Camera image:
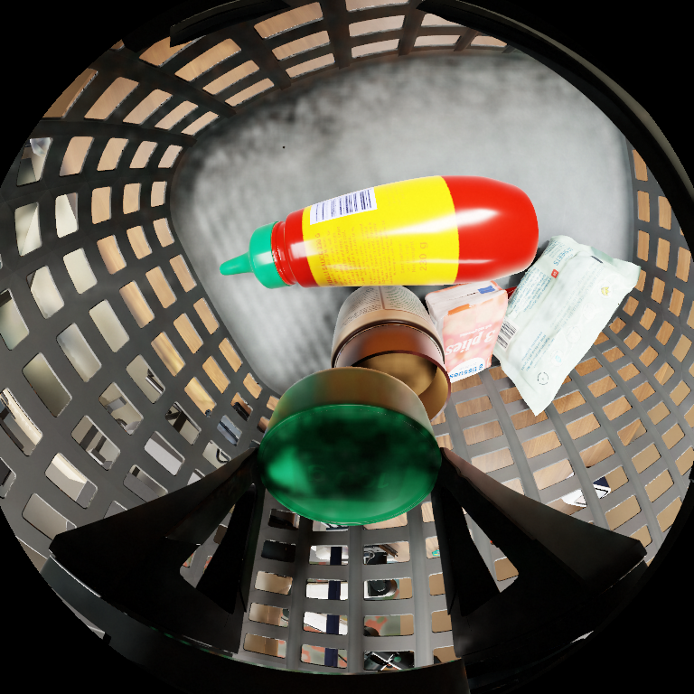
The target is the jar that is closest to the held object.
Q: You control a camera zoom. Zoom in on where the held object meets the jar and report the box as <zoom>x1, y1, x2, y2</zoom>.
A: <zoom>160, 250, 530, 620</zoom>
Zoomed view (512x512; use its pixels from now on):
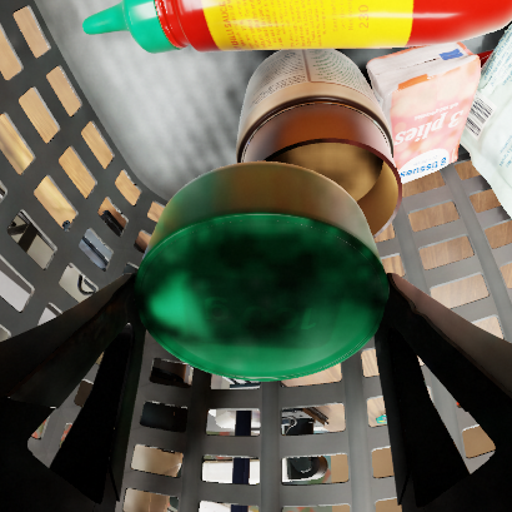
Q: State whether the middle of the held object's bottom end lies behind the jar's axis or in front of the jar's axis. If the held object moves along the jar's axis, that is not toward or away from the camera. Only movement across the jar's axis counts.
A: In front
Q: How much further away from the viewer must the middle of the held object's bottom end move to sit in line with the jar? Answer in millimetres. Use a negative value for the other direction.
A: +2.0
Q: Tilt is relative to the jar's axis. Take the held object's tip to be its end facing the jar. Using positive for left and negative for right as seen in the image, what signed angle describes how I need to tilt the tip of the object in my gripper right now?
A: -2°
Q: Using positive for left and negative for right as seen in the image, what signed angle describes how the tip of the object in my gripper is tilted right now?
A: 2°
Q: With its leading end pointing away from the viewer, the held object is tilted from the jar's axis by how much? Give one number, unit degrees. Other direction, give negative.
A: +12
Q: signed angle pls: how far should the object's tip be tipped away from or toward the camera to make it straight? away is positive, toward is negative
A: -12°
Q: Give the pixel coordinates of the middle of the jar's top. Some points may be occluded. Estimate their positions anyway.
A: (322, 206)
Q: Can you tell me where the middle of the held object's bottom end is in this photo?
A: (262, 259)
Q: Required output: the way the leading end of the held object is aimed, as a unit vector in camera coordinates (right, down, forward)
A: [0.02, -0.36, 0.93]
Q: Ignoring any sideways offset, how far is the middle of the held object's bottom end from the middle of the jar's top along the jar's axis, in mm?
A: 23.8 mm
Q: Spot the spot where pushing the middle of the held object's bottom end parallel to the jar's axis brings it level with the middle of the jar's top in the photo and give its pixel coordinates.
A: (264, 205)
